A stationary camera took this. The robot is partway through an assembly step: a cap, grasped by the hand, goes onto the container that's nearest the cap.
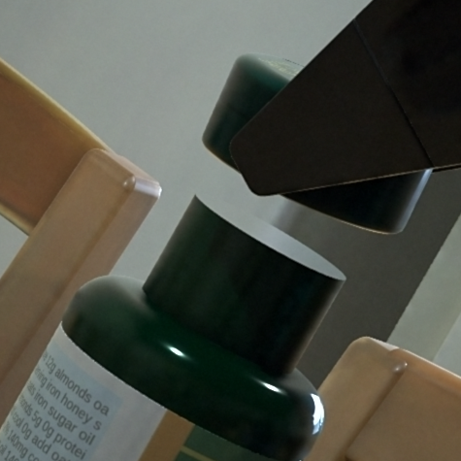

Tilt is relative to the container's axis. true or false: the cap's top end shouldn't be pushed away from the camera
false

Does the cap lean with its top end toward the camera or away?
toward

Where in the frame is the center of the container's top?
(271, 235)

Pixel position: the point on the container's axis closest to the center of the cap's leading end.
(299, 185)

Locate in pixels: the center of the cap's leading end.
(301, 186)

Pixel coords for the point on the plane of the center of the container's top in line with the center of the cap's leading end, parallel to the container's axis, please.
(272, 236)

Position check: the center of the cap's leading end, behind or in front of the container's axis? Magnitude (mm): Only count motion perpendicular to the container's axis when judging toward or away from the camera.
In front, 0.4 mm

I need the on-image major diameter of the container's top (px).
174 px

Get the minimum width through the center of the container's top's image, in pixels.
20 px

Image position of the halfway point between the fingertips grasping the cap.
(278, 174)

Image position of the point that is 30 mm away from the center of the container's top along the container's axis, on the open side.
(354, 90)

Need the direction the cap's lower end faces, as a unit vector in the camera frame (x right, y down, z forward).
[-0.42, 0.89, 0.17]

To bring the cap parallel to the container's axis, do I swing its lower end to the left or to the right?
Left

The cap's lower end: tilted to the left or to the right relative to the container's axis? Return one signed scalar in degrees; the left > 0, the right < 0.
-5

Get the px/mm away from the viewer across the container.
0.6
